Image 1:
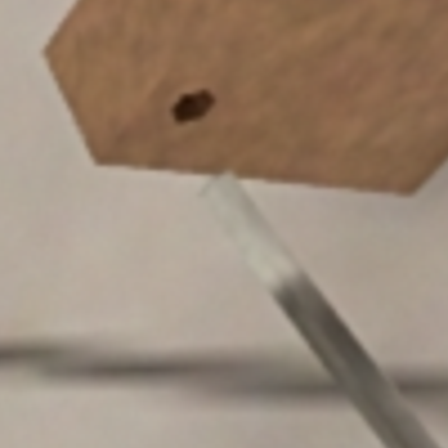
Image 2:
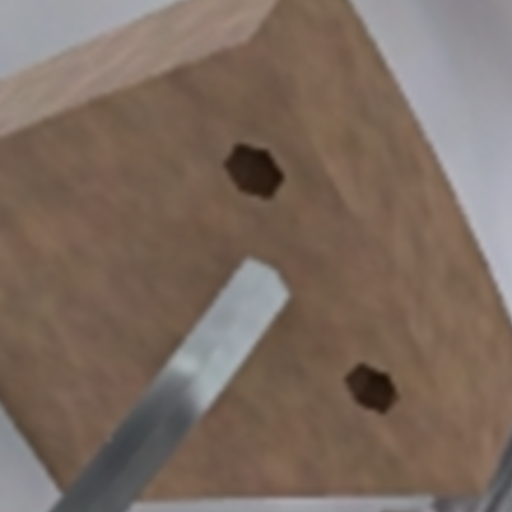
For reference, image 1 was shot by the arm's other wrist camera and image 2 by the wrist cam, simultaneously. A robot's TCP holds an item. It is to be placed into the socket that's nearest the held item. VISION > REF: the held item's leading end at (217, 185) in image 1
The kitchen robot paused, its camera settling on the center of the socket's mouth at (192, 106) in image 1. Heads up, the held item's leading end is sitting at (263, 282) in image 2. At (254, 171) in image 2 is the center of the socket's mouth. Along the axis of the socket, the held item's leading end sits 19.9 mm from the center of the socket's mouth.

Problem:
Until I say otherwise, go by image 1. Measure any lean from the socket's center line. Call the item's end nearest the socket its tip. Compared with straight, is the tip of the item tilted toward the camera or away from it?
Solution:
The tip is tilted 5° toward the camera.
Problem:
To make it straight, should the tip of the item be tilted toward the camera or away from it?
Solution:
The tip should be tilted 5° away from the camera.
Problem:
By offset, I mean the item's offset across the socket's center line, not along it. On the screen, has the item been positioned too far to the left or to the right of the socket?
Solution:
It has been positioned too far to the left.
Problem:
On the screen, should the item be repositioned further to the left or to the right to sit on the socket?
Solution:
It should be repositioned further to the right.
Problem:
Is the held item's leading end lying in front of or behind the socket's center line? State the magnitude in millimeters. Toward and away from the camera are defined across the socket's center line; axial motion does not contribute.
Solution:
9 mm in front
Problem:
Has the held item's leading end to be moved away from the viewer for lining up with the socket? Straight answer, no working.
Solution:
Yes
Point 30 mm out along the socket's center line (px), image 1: (276, 257)
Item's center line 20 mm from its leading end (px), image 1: (293, 294)
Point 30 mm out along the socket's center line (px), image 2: (151, 326)
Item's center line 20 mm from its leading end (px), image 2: (171, 409)
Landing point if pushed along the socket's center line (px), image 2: (323, 181)
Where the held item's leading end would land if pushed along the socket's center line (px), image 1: (162, 85)
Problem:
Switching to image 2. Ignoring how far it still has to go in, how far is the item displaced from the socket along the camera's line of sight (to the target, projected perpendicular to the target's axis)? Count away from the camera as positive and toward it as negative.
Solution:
-5 mm
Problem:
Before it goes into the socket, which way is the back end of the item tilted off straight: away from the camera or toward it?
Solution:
The back end is tilted 7° away from the camera.
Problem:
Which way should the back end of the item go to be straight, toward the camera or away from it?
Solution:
Toward the camera, by 7°.
